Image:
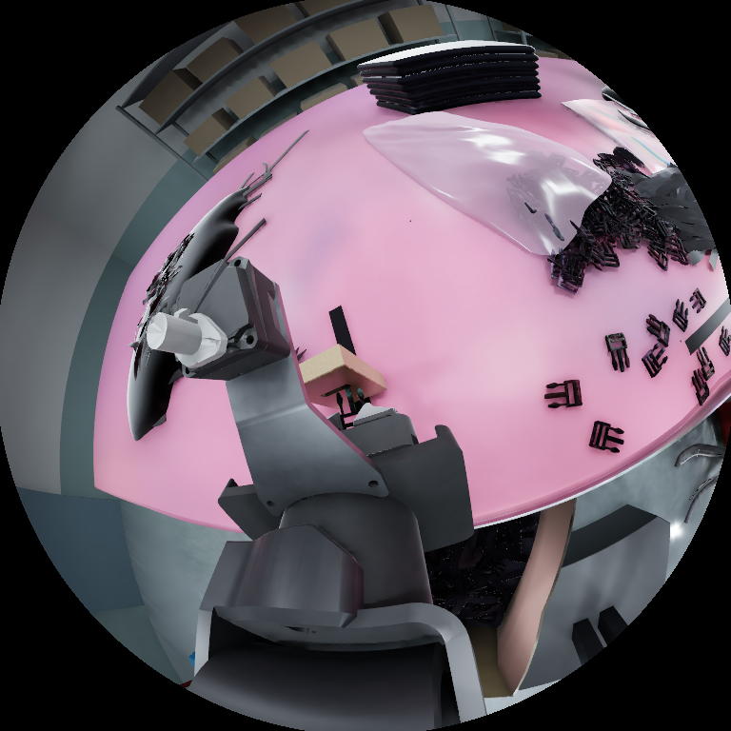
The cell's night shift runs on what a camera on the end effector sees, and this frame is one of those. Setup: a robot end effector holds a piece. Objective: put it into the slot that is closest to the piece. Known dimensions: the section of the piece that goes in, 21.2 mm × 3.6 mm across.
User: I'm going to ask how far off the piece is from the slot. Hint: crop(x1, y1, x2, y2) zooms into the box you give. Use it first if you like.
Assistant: crop(290, 350, 400, 460)
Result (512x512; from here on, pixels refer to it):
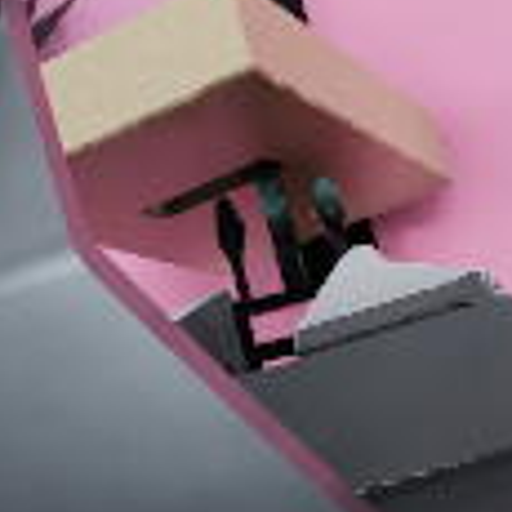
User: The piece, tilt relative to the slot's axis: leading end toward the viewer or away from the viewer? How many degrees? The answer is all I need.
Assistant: 0.4 degrees toward
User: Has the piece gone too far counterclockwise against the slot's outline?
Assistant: No
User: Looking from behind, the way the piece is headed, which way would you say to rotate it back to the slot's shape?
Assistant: Counterclockwise.
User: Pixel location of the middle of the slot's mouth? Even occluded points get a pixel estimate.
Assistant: (212, 190)
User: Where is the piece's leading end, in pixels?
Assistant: (267, 173)
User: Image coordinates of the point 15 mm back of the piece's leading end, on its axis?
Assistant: (289, 258)
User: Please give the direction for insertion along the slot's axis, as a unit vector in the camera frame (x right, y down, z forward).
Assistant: [-0.28, -0.88, 0.39]
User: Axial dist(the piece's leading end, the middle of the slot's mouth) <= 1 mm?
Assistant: Yes
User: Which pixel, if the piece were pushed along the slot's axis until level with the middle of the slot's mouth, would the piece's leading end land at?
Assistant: (266, 170)
